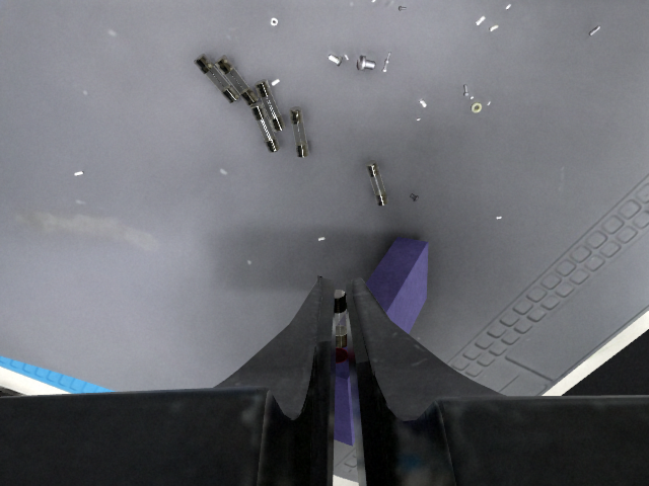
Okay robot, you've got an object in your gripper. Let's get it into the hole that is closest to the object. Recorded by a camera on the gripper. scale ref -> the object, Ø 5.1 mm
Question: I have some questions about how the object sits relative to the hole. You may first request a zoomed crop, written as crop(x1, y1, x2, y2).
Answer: crop(280, 270, 410, 400)
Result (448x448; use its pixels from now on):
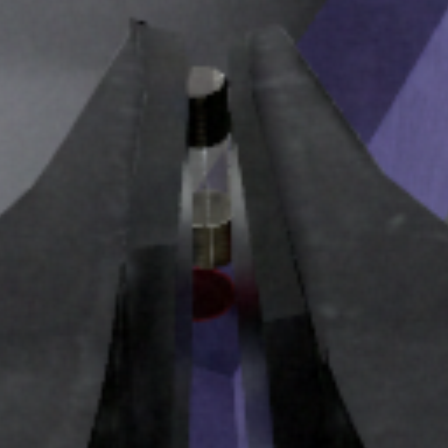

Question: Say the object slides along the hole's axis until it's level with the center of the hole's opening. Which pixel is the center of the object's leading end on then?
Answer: (216, 315)

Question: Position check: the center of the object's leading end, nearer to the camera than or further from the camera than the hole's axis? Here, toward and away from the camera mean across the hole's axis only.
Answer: nearer

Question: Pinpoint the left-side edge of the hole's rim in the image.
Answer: (162, 296)

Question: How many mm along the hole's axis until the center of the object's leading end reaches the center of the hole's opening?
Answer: 8 mm

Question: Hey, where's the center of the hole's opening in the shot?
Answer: (197, 293)

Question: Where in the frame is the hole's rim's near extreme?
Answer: (199, 319)

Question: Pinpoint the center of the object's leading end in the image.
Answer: (211, 252)

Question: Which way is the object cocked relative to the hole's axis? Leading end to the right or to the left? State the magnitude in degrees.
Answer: 0°

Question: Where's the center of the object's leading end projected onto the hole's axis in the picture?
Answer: (192, 231)

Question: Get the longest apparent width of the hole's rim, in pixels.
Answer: 70 px

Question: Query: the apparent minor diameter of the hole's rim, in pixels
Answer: 50 px

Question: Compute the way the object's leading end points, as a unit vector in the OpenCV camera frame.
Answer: [0.08, 0.85, 0.51]

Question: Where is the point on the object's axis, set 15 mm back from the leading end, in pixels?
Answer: (200, 122)
